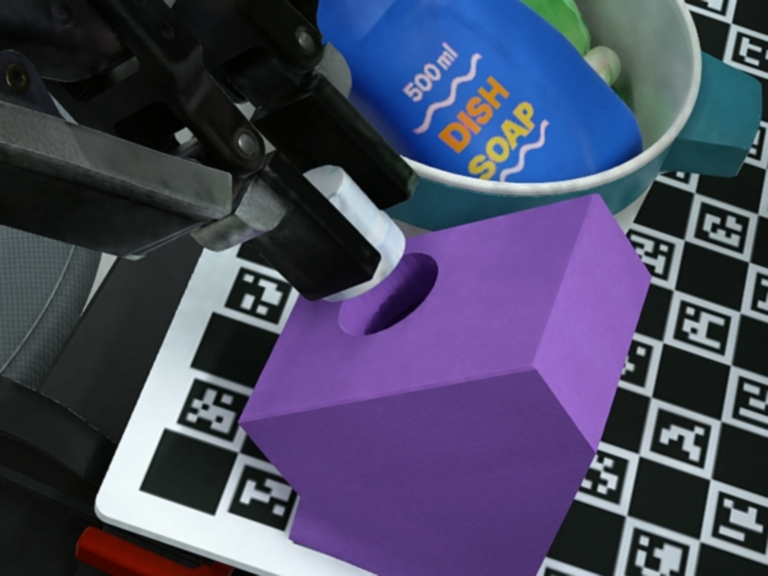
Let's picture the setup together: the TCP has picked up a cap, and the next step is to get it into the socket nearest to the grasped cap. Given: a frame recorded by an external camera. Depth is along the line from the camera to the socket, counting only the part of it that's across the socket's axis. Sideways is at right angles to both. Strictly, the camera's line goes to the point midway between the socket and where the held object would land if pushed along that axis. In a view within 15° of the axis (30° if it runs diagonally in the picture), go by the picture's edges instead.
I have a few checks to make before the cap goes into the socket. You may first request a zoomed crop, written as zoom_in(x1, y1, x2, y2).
zoom_in(260, 140, 510, 390)
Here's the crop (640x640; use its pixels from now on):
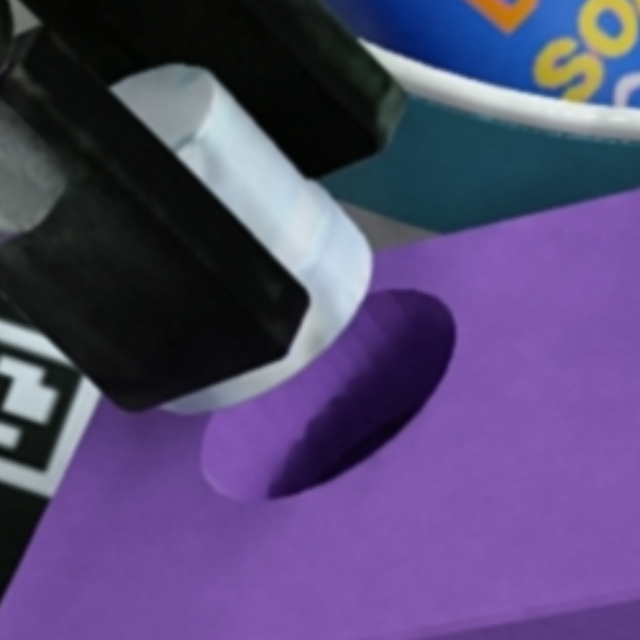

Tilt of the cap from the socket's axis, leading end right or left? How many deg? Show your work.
Leading end at (256, 319)
10 mm back along its center line: (202, 243)
If it were straight, that would be at (199, 242)
The difference has a component of 2.7 px right
At about 10.98 px/mm, that's 2.7 / 10.98 = 0.2 mm
Its back end leans asin(0.2 / 10) = 1° that way, so its leading end points left
=> left, 1 deg

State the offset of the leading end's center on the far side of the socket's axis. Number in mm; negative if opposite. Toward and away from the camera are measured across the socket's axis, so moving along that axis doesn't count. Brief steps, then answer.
Leading end at (256, 319), socket at (327, 393)
Gap along the axis ≈ 7.9 mm
Pushed straight in, it lands at (301, 379)
Its miss has a component of 26.7 px away from the camera
Scale that way ≈ 5.44 px/mm
Offset = 26.7 / 5.44 = 4.9 mm
=> +4.9

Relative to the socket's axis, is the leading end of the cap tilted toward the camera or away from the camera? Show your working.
If it were straight, the cap would be seen about 61° from end-on
It's seen about 59° from end-on
Its back end leans 61 - 59 = 2° toward the camera, so its leading end points away from the camera
=> away

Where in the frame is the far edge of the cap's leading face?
(215, 263)

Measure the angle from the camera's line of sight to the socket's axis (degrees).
60 deg
